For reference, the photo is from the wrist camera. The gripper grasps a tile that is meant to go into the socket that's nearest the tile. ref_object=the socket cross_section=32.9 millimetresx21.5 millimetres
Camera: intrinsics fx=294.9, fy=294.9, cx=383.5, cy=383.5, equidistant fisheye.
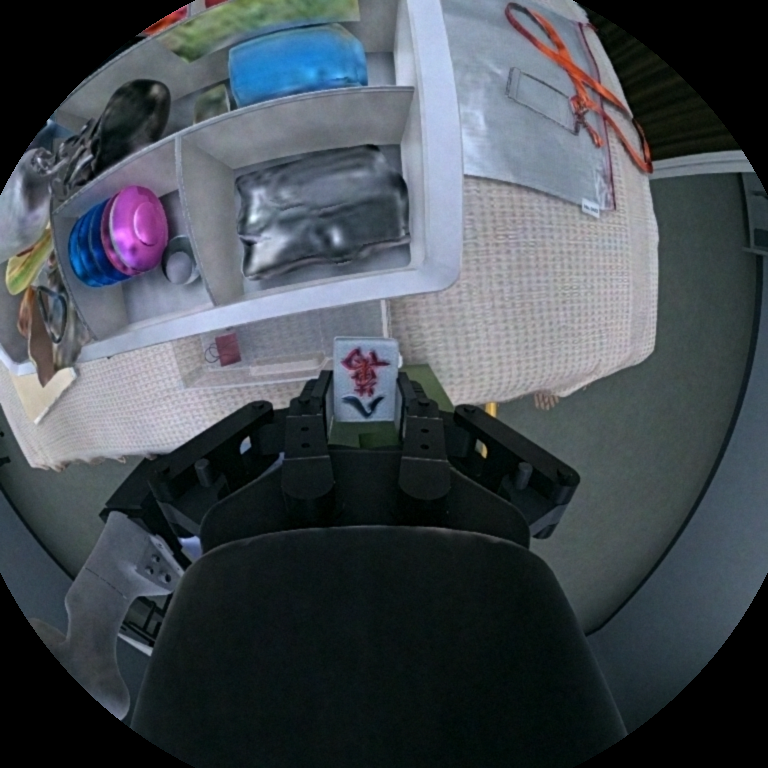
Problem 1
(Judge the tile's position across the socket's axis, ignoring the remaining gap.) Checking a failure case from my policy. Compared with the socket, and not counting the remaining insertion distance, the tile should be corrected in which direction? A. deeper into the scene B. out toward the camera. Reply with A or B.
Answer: A
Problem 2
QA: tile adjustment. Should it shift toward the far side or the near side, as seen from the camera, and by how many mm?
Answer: Far side, 10 mm
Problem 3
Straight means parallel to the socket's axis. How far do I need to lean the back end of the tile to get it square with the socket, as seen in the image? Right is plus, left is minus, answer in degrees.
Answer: -7.1°
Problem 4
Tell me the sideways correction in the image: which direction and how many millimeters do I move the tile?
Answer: Right, 11 mm
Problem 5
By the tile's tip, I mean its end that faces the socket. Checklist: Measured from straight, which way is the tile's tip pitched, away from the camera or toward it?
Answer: The tip is pitched 11.7° toward the camera.
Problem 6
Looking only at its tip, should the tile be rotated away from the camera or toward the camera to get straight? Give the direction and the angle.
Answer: Away from the camera, 11.7°
